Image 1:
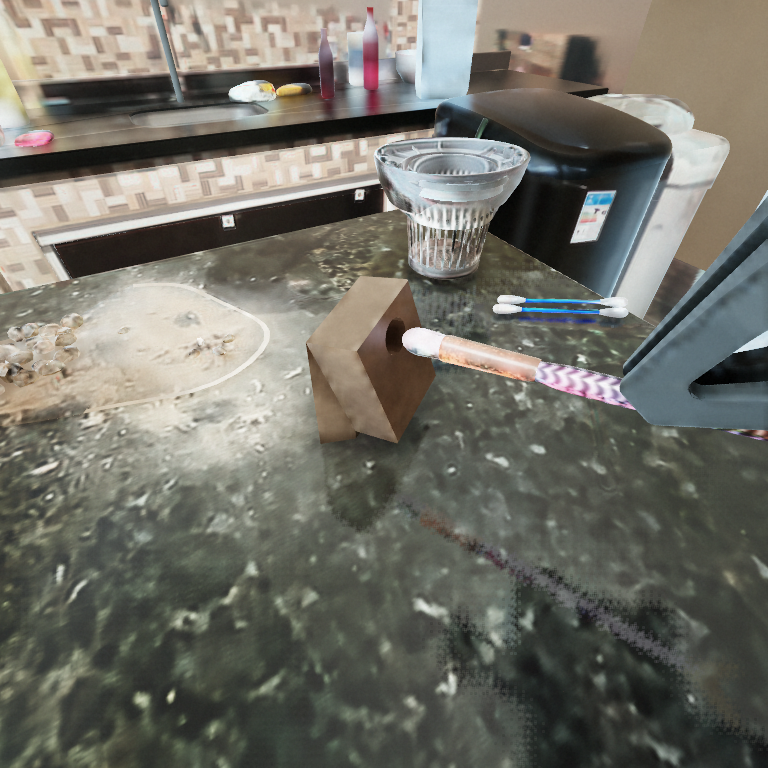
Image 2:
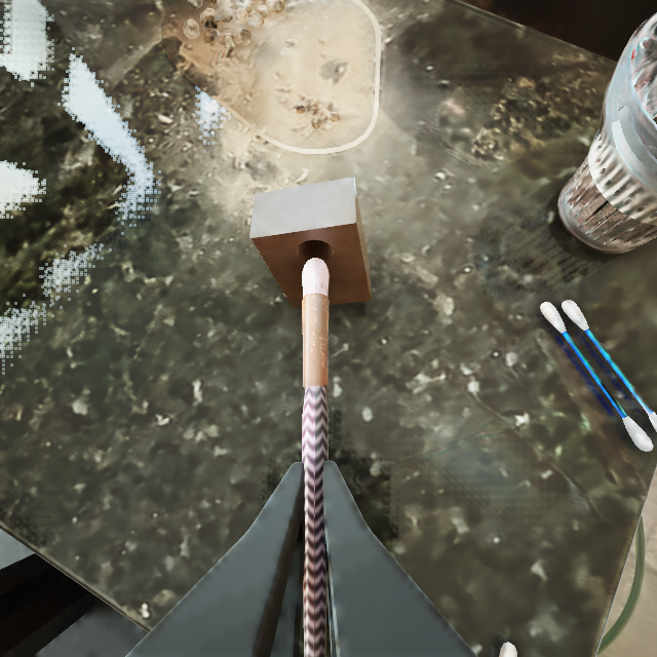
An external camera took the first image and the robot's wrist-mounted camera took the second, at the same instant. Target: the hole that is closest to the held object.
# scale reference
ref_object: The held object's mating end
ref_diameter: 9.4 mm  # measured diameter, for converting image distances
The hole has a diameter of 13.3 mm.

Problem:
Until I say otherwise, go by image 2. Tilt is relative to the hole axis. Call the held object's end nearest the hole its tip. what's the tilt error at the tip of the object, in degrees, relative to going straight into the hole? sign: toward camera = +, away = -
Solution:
+7°
